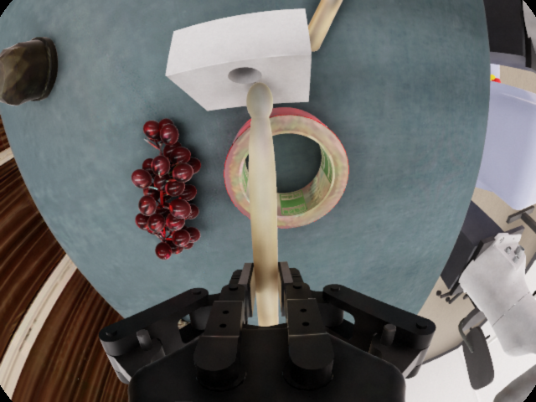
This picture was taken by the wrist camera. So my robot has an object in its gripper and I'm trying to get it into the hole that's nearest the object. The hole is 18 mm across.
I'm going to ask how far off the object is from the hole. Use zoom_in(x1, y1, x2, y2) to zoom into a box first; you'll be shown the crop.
zoom_in(200, 50, 350, 200)
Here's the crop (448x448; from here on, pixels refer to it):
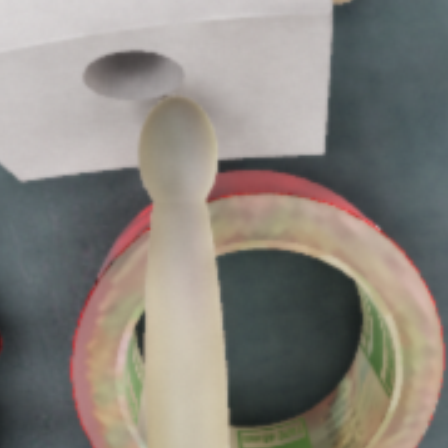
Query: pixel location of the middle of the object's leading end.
[176, 96]
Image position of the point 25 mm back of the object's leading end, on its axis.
[180, 224]
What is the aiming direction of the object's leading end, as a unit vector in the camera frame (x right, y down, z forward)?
[-0.03, -0.96, -0.29]
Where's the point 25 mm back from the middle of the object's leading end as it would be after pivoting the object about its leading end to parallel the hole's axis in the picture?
[177, 217]
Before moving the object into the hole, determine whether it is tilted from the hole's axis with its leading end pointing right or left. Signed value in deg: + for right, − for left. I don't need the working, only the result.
-1
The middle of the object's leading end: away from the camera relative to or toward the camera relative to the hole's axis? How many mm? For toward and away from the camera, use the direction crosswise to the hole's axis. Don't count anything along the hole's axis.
6.9 mm away
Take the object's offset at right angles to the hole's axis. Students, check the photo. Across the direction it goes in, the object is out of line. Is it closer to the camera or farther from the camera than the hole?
Farther
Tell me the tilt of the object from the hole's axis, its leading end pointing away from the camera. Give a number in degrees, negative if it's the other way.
-15
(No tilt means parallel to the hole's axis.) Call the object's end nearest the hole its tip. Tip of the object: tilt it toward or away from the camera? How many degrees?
Away, 15°
